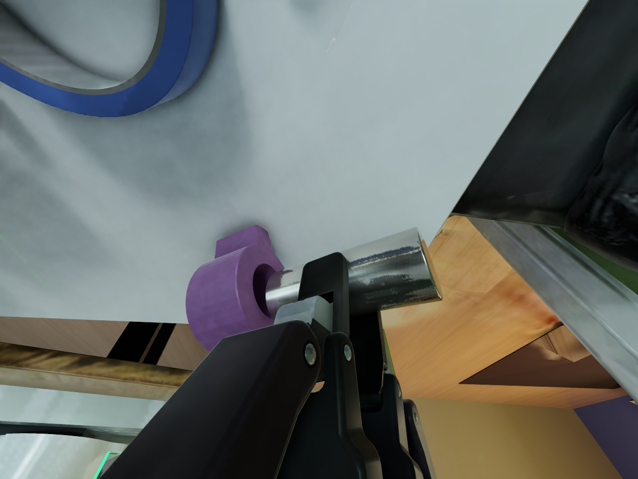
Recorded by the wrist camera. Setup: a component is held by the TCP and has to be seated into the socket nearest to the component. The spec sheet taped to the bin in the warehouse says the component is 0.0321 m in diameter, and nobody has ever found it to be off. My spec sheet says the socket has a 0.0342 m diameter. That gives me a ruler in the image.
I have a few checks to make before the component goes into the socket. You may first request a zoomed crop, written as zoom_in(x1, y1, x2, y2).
zoom_in(220, 210, 470, 460)
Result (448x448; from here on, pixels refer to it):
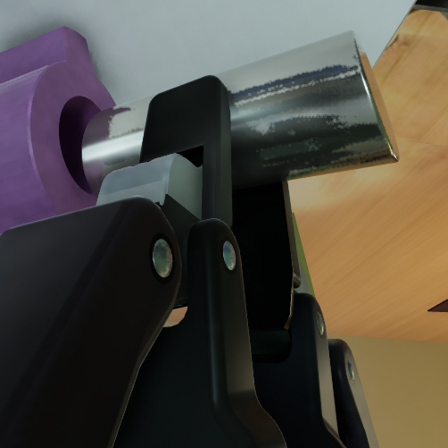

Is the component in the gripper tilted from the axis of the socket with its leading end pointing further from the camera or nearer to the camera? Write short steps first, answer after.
If it were straight, the component would be seen about 62° from end-on
It's seen about 50° from end-on
Its tail end leans 62 - 50 = 12° nearer to the camera, so its leading end points further from the camera
Answer: further

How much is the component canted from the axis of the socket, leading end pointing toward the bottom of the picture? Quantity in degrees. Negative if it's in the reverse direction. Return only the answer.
-2

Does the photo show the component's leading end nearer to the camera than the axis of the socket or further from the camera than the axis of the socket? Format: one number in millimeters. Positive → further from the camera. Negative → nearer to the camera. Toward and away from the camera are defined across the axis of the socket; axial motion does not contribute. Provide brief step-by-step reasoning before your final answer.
Leading end at x=115, y=157, socket at x=90, y=143
Gap along the axis ≈ 8.4 mm
Pushed straight in, it lands at x=94, y=163
Its miss has a component of 1.5 px nearer to the camera
Scale that way ≈ 1.57 px/mm
Offset = 1.5 / 1.57 = 1.0 mm
Answer: -1.0
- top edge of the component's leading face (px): x=104, y=109
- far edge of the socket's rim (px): x=113, y=137
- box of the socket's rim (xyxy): [58, 95, 116, 195]
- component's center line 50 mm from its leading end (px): x=254, y=122
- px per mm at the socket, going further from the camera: 1.5
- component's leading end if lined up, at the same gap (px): x=111, y=137
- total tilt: 12 deg
